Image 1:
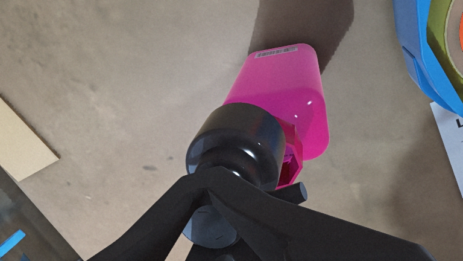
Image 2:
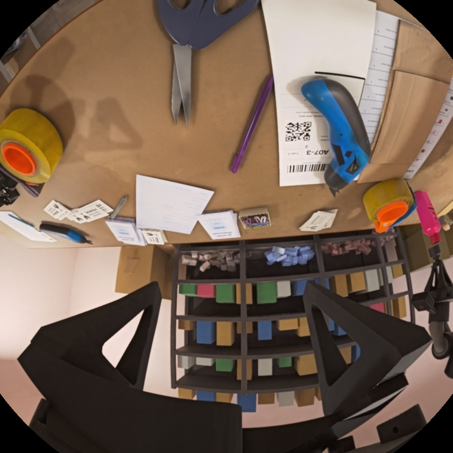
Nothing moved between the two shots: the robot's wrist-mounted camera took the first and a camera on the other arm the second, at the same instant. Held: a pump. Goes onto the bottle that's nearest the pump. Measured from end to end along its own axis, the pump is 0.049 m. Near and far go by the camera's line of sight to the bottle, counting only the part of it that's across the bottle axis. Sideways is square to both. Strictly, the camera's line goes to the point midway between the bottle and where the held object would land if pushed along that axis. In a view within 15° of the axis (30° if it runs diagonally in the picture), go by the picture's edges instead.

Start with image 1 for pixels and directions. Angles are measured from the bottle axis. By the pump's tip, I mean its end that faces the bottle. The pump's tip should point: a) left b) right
a
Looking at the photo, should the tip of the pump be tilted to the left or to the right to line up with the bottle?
To the left.
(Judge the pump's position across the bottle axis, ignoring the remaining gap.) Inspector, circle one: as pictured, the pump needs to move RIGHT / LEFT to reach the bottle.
Right
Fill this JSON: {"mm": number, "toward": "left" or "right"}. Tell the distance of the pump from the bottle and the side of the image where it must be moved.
{"mm": 12.6, "toward": "right"}
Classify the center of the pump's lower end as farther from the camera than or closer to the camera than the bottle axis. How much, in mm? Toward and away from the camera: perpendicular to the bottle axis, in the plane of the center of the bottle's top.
12.5 mm closer
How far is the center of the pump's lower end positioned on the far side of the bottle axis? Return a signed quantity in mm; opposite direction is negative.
-12.5
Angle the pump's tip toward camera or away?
away
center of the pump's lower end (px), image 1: x=243, y=141
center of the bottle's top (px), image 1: x=268, y=164
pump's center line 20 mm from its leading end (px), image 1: x=231, y=169
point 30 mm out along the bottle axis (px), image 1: x=262, y=209
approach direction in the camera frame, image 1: [0.17, -0.46, 0.87]
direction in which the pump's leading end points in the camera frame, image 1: [0.25, -0.49, 0.84]
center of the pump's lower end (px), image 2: x=433, y=246
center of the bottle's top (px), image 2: x=436, y=242
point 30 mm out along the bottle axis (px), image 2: x=439, y=254
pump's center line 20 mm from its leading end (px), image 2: x=435, y=254
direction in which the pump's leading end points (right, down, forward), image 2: [-0.09, -0.90, 0.42]
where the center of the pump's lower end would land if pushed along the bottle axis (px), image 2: x=432, y=244
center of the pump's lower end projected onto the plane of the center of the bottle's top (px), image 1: x=245, y=134
